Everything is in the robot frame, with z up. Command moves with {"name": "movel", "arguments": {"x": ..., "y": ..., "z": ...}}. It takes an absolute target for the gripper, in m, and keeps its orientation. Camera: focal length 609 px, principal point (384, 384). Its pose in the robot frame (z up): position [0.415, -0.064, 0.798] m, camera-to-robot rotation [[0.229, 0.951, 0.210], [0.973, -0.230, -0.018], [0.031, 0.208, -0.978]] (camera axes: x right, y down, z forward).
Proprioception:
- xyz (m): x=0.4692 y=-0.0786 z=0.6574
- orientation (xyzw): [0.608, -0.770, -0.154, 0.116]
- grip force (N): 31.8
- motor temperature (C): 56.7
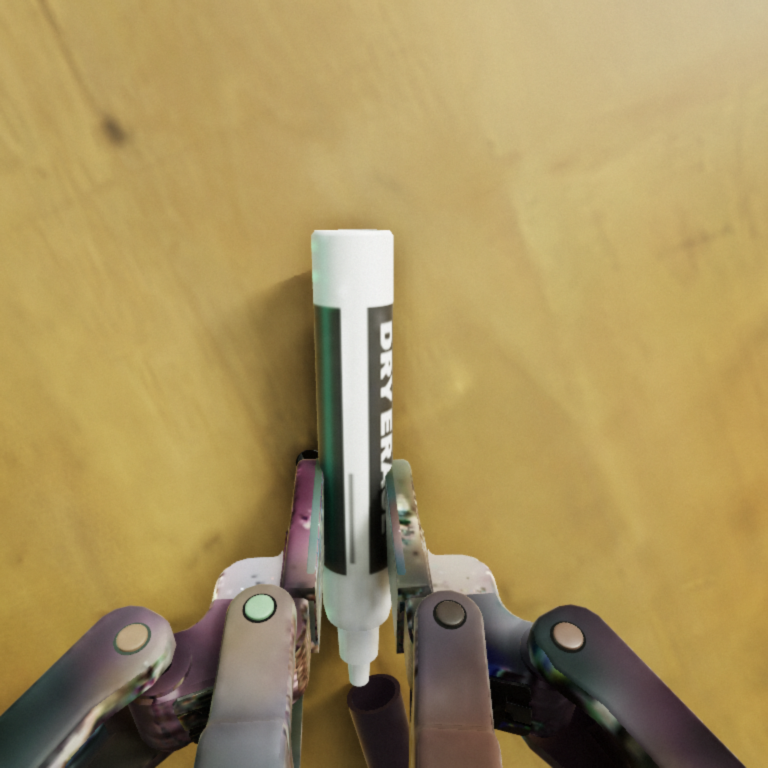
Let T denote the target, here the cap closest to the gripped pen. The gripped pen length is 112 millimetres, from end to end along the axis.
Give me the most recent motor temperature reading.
56.7 C
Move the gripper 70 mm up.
{"name": "movel", "arguments": {"x": 0.4692, "y": -0.0786, "z": 0.7274}}
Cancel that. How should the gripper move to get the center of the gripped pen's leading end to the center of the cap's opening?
{"name": "movel", "arguments": {"x": 0.4750, "y": -0.0762, "z": 0.6563}}
